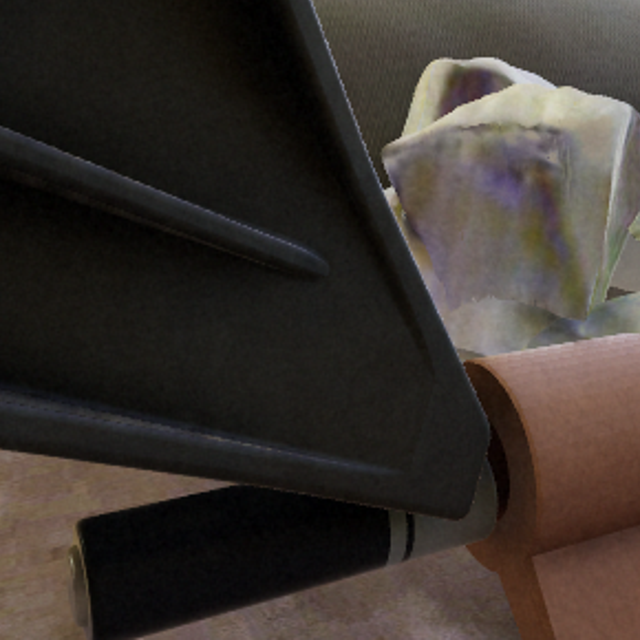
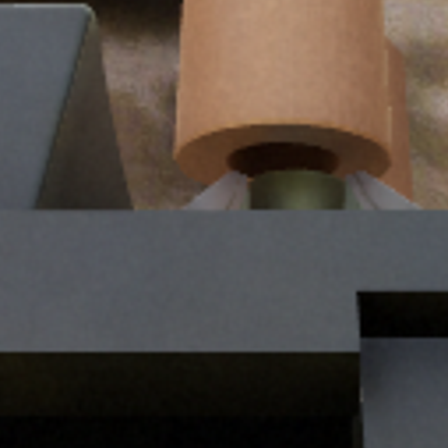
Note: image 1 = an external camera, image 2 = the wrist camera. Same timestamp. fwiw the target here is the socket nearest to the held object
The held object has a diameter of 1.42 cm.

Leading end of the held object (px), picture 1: (480, 484)
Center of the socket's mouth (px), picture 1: (481, 466)
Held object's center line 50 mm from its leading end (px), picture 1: (77, 587)
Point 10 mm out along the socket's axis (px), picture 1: (414, 482)
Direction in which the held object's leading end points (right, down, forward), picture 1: [0.84, -0.09, 0.54]
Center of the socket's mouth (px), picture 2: (283, 162)
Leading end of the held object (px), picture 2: (296, 176)
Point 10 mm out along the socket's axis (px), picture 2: (283, 243)
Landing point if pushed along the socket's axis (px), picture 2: (296, 167)
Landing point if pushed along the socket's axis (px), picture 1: (488, 482)
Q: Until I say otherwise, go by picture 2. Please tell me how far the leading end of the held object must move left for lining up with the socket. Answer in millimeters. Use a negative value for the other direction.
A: 1.8
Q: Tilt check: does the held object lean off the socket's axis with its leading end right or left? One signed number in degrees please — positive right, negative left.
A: 0
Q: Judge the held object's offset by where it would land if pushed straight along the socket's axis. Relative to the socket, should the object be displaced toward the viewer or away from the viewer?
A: Toward the viewer
